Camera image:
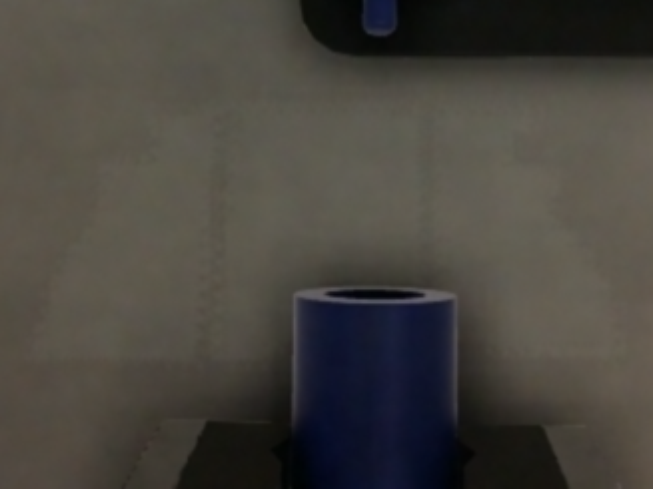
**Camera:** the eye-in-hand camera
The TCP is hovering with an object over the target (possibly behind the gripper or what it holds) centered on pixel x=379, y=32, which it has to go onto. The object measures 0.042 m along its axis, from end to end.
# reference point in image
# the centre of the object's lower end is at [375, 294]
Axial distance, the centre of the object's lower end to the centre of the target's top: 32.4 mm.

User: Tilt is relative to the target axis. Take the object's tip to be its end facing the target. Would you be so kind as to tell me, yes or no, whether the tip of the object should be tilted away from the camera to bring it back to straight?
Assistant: Yes
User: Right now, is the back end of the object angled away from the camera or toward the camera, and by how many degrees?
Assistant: Away from the camera, 3 degrees
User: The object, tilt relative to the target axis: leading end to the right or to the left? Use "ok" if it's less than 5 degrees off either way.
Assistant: ok
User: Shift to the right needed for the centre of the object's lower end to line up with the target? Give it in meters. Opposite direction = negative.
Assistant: 0.0003
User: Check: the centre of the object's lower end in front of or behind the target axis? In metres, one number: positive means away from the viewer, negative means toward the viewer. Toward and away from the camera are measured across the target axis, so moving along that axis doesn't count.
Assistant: 0.0000
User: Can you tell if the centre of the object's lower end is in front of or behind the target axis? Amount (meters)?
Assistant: 0.0000 m
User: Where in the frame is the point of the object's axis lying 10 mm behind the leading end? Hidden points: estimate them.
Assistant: [374, 389]
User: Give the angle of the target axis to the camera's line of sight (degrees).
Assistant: 72 degrees
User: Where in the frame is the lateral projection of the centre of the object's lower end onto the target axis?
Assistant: [377, 294]
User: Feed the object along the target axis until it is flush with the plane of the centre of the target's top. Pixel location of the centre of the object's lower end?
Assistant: [376, 31]
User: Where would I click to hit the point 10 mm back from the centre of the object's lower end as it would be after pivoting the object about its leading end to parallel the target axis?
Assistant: [374, 390]
